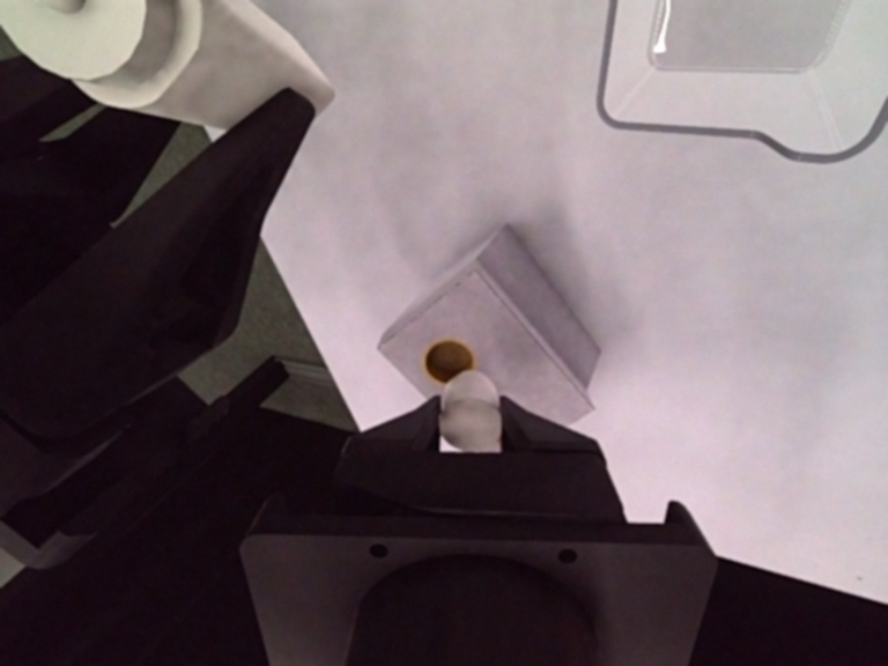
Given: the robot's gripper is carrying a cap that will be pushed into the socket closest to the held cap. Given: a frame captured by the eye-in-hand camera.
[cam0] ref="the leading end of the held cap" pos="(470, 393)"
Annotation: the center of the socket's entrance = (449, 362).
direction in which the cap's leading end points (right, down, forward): [0.05, -0.39, 0.92]
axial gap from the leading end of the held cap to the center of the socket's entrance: 24.1 mm
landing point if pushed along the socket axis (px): (470, 368)
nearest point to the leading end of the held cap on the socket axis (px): (447, 386)
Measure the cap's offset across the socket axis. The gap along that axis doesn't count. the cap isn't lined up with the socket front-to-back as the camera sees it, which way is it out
back, away from the camera
